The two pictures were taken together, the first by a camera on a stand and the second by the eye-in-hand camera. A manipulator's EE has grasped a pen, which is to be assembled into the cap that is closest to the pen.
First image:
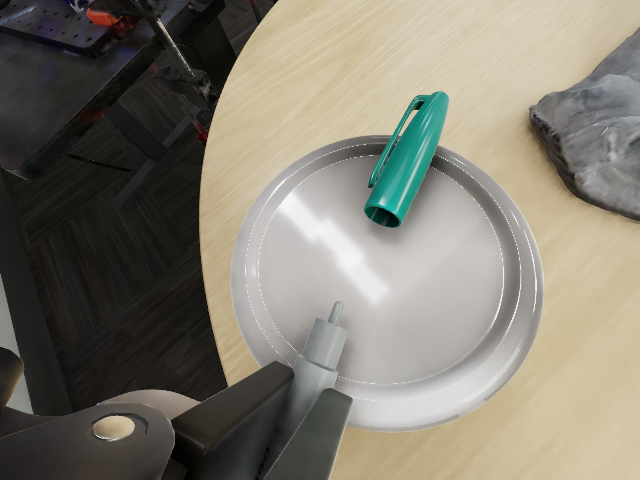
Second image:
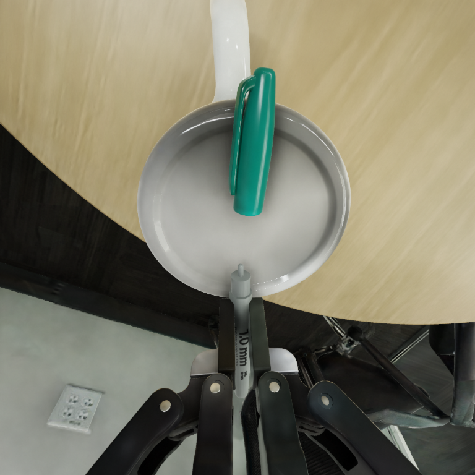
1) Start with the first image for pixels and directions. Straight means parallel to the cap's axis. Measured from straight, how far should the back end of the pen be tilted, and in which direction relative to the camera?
2°, away from the camera
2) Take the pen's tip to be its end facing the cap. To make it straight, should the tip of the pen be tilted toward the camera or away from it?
The tip should be tilted 2° toward the camera.
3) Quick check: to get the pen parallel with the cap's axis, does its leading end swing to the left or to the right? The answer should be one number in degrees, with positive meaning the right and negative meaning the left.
6
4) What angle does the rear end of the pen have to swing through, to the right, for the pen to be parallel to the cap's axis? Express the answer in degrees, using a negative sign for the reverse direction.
-6
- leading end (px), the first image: [340, 301]
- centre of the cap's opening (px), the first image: [382, 216]
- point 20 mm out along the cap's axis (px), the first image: [353, 275]
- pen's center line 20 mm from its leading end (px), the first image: [313, 376]
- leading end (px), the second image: [240, 264]
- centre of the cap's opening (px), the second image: [247, 209]
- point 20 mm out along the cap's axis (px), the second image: [242, 249]
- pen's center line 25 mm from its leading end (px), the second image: [240, 304]
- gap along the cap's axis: 28.2 mm
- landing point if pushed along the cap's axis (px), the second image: [247, 209]
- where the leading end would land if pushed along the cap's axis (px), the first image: [381, 216]
